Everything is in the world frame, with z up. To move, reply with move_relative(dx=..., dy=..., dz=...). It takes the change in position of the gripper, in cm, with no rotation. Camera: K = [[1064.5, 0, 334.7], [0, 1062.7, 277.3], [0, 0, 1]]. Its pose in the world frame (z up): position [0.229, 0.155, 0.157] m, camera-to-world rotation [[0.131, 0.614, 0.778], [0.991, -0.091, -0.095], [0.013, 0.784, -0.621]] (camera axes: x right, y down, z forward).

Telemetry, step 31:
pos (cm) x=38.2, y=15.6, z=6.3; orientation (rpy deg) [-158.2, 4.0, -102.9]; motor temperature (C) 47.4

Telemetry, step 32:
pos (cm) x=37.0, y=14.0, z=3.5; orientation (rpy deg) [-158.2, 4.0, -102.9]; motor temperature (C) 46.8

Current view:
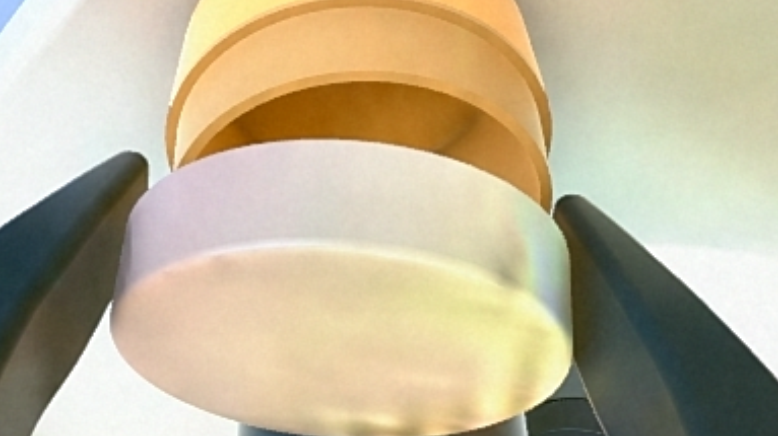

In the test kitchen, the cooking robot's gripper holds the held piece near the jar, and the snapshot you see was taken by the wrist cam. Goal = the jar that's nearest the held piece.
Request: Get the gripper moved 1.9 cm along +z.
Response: move_relative(dx=0.0, dy=0.0, dz=1.9)

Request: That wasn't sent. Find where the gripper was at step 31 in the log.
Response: x=38.2, y=15.6, z=6.3
